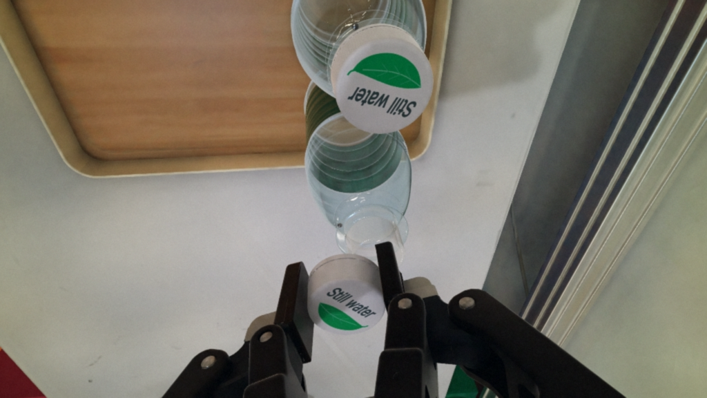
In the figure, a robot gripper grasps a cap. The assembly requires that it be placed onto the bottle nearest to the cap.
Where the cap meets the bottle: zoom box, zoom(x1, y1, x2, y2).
zoom(280, 150, 480, 350)
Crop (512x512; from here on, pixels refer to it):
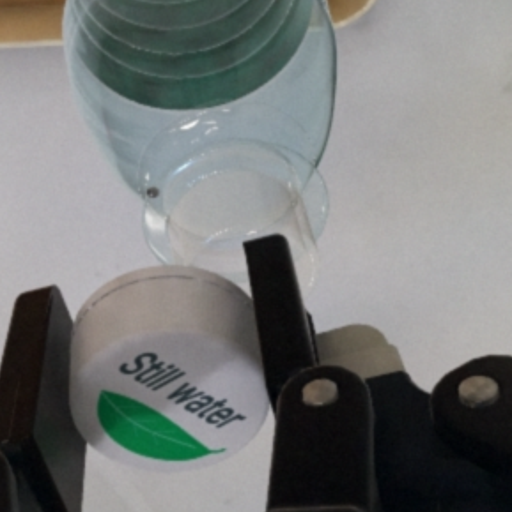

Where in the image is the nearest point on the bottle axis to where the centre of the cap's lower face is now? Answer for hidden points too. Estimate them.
(255, 306)

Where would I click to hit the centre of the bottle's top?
(249, 278)

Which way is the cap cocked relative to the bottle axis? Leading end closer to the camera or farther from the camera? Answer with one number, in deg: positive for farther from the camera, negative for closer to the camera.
7.0

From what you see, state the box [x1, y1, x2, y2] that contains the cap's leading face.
[71, 264, 264, 408]

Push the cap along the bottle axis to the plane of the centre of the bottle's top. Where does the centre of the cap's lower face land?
(164, 310)

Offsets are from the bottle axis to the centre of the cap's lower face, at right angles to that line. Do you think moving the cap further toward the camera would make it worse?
No

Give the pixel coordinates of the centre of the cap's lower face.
(168, 339)

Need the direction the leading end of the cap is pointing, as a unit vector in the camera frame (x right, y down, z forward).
[-0.04, -0.51, 0.86]

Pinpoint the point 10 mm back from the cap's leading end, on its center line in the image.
(169, 382)

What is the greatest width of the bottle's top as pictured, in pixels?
148

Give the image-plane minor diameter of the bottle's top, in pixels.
102

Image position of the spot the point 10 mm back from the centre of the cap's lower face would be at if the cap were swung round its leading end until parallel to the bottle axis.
(174, 387)

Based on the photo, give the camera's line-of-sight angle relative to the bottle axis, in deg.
46.9

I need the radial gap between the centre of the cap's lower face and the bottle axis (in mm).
16
